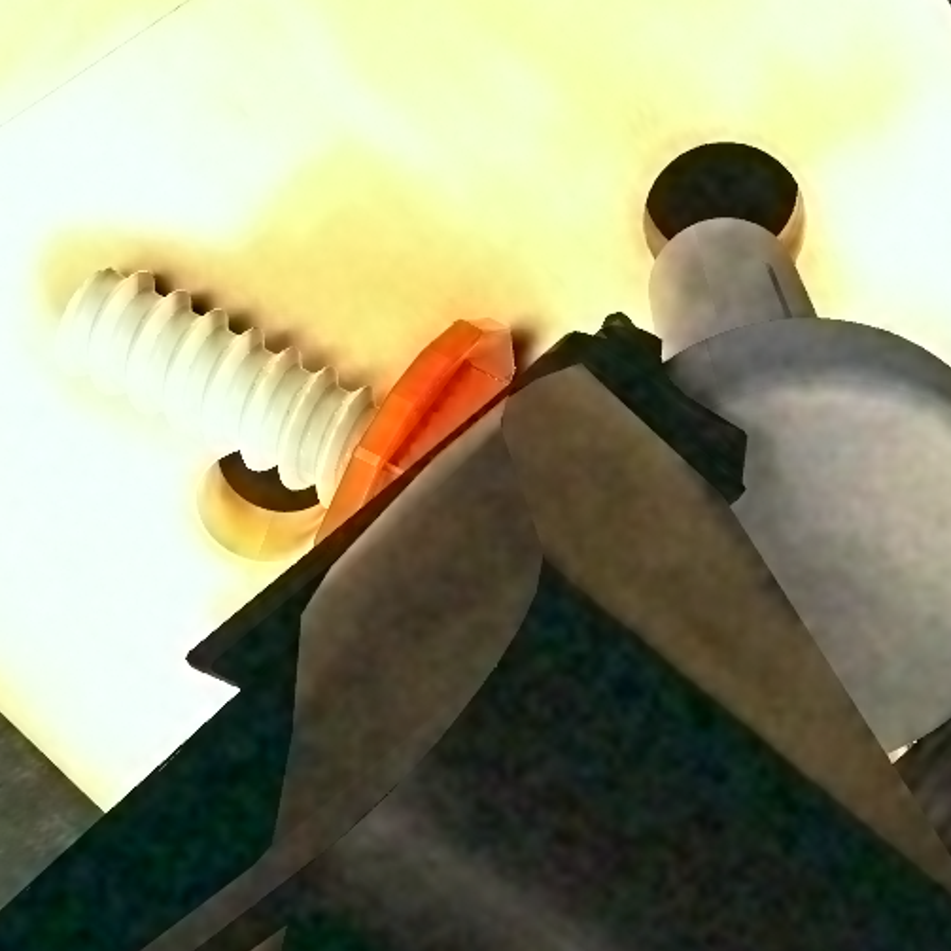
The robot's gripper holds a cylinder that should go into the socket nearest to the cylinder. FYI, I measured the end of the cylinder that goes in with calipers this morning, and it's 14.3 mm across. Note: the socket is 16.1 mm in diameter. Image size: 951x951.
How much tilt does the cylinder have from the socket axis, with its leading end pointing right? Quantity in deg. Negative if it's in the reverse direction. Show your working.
Leading end at (723, 287)
50 mm back along its center line: (804, 556)
If it were straight, that would be at (754, 539)
The difference has a component of 47.4 px right
At about 14.18 px/mm, that's 47.4 / 14.18 = 3.3 mm
Its rear end leans asin(3.3 / 50) = 4° that way, so its leading end points left
Answer: -4
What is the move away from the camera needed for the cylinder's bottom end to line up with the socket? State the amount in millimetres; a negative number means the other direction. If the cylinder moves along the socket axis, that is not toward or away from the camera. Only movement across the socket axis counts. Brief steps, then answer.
Leading end at (723, 287), socket at (725, 222)
Gap along the axis ≈ 13.2 mm
Pushed straight in, it lands at (717, 241)
Its miss has a component of 17.5 px away from the camera
Scale that way ≈ 9.65 px/mm
Offset = 17.5 / 9.65 = 1.8 mm
Answer: -1.8
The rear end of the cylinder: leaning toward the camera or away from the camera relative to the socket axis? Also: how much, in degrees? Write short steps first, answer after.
Leading end at (723, 287)
50 mm back along its center line: (804, 556)
If it were straight, that would be at (754, 539)
The difference has a component of 24.1 px away from the camera
At about 12.43 px/mm, that's 24.1 / 12.43 = 1.9 mm
Its rear end leans asin(1.9 / 50) = 2° that way, so its leading end points toward the camera
Answer: 2 degrees away
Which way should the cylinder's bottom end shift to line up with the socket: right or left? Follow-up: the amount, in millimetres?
1.1 mm right
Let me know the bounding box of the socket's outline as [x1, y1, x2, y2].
[643, 142, 806, 298]
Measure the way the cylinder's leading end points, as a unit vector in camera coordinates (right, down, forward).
[-0.18, -0.49, 0.85]
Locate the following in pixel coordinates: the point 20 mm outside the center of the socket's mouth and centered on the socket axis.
(735, 294)
